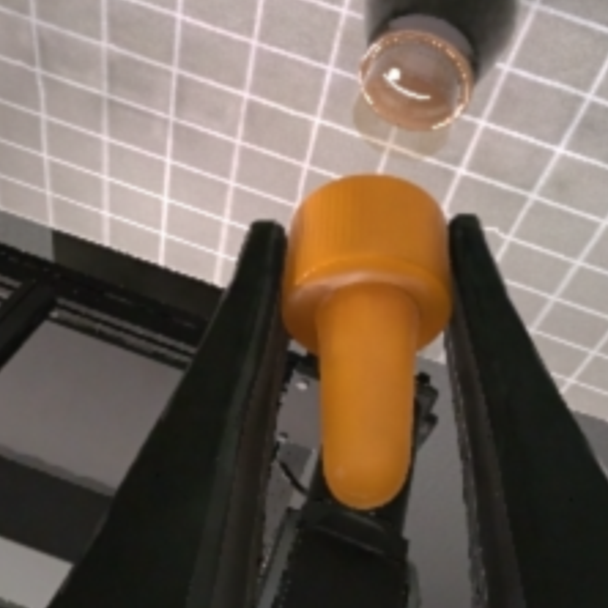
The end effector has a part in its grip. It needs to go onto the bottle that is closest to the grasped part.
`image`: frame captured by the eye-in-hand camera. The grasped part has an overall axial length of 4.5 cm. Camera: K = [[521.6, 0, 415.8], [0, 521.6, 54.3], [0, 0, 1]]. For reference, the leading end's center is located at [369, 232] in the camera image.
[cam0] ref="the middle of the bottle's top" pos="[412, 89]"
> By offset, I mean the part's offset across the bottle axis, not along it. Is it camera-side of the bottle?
No.
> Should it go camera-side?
Yes.
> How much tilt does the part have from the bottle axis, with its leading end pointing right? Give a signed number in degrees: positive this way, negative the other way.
-14
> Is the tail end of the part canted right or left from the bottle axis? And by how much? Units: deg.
Right, 14°
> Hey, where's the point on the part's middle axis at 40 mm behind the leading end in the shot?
[366, 461]
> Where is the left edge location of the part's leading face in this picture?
[290, 220]
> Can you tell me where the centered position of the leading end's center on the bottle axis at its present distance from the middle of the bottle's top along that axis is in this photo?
[372, 204]
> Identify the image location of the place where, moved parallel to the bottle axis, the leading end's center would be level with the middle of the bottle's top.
[409, 112]
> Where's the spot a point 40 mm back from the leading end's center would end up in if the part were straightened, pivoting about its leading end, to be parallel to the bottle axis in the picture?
[294, 455]
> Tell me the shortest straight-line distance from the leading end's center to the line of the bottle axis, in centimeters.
0.78 cm
